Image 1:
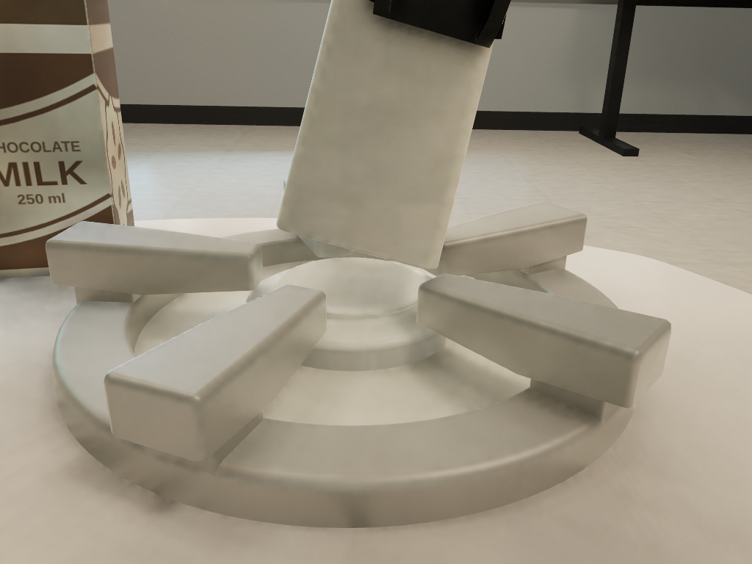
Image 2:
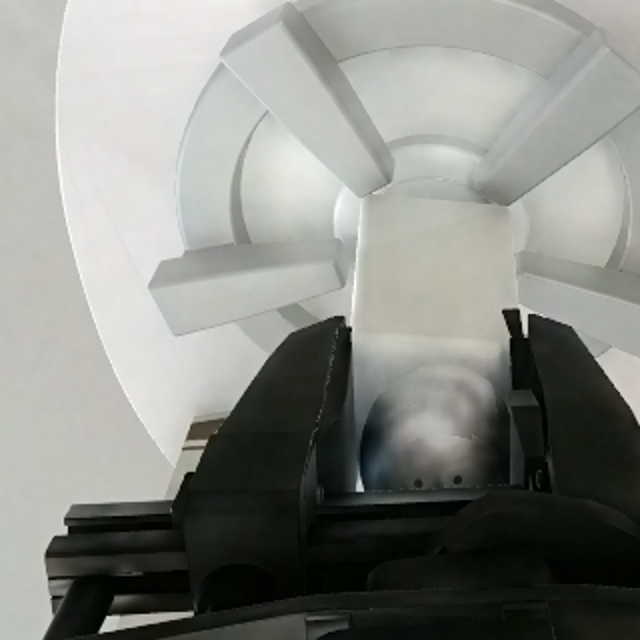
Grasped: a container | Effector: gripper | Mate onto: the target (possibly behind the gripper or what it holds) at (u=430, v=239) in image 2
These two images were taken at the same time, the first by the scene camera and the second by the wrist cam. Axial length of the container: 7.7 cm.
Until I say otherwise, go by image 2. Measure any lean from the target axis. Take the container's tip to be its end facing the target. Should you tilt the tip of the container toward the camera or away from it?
toward
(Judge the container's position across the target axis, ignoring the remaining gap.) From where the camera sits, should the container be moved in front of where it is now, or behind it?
behind
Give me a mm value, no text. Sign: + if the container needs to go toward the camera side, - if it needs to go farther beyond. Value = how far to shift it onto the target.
-3
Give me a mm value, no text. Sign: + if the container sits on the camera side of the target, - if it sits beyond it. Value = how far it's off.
3
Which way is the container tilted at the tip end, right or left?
Left
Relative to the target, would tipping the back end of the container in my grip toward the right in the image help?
No
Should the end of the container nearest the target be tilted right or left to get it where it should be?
right
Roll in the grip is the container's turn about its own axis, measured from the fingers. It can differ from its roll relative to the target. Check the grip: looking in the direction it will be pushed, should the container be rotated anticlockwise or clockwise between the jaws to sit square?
It should be rotated anticlockwise between the jaws.
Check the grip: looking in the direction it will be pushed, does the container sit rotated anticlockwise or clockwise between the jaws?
It sits rotated clockwise between the jaws.
